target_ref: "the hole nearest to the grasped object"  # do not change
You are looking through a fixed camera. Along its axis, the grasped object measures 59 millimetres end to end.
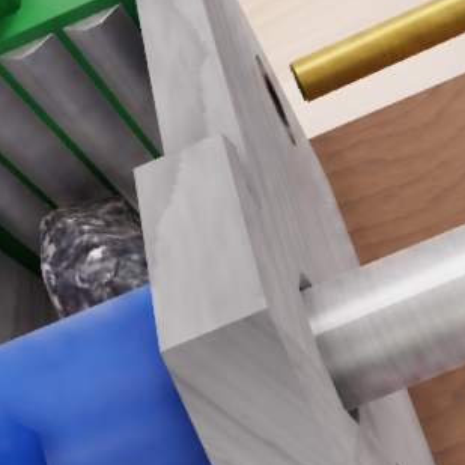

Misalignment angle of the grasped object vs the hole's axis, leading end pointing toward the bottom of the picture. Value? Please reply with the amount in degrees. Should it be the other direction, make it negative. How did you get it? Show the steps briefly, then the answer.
Leading end at (296, 83)
30 mm back along its center line: (446, 17)
If it were straight, that would be at (450, 21)
The difference has a component of 5.2 px toward the top of the picture
At about 5.53 px/mm, that's 5.2 / 5.53 = 0.9 mm
Its rear end leans asin(0.9 / 30) = 2° that way, so its leading end points toward the bottom of the picture
=> 2

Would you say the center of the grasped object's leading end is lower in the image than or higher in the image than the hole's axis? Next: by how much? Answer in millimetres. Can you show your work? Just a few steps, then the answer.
Leading end at (296, 83), hole at (275, 100)
Gap along the axis ≈ 4.7 mm
Pushed straight in, it lands at (272, 93)
Its miss has a component of 7.6 px toward the top of the picture
Scale that way ≈ 5.51 px/mm
Offset = 7.6 / 5.51 = 1.4 mm
=> 1.4 mm higher

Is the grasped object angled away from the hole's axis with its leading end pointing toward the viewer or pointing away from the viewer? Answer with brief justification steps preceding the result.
If it were straight, the grasped object would be seen about 87° from end-on
It's seen about 92° from end-on
Its rear end leans 92 - 87 = 5° away from the viewer, so its leading end points toward the viewer
=> toward

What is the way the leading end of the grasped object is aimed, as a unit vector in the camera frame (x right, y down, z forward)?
[-0.91, 0.41, -0.02]

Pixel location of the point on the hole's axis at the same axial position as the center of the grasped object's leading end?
(299, 90)
